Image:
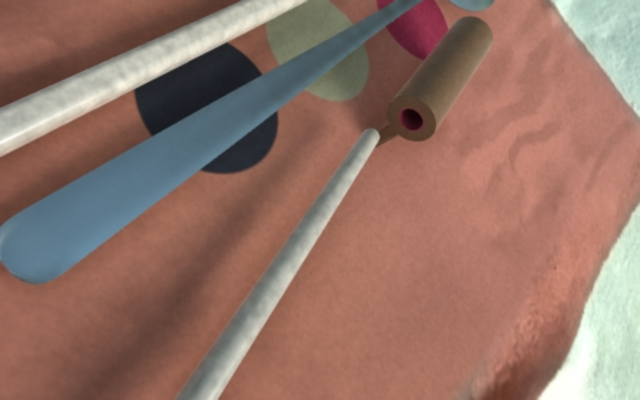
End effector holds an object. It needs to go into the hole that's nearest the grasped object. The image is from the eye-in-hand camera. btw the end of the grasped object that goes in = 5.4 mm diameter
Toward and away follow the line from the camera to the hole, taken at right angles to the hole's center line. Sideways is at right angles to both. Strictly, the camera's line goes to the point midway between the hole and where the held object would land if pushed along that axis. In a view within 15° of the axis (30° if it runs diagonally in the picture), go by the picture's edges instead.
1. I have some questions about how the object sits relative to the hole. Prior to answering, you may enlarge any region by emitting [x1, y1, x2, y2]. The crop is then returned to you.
[340, 70, 470, 200]
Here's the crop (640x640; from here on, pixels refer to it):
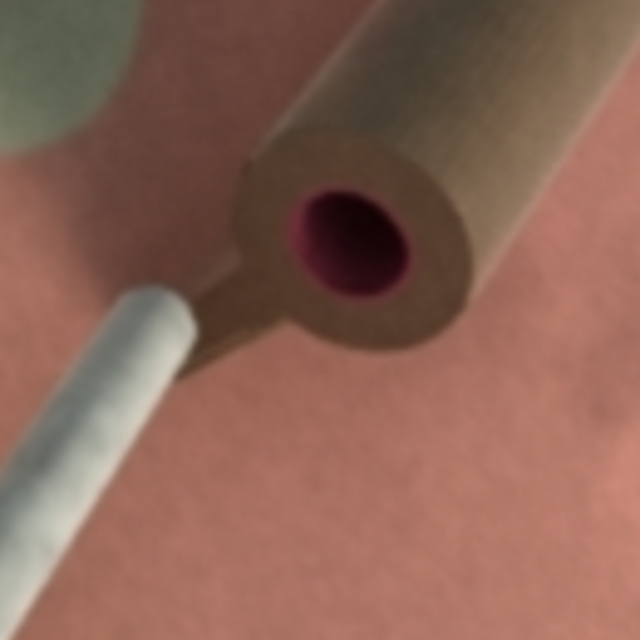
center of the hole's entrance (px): (350, 244)
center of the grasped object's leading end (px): (162, 313)
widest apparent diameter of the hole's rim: 122 px
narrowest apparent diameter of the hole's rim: 95 px
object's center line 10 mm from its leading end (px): (86, 427)
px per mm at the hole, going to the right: 18.6
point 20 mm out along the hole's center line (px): (191, 462)
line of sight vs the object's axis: 44°
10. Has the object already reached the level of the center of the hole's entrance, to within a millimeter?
no
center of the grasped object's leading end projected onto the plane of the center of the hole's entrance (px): (220, 238)
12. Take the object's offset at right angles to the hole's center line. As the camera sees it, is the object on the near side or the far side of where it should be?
the far side
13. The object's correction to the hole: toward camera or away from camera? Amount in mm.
Toward camera, 5.1 mm.
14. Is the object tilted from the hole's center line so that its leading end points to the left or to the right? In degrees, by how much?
left, 3°
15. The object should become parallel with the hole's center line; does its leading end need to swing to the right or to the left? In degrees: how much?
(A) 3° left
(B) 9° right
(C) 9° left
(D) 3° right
D
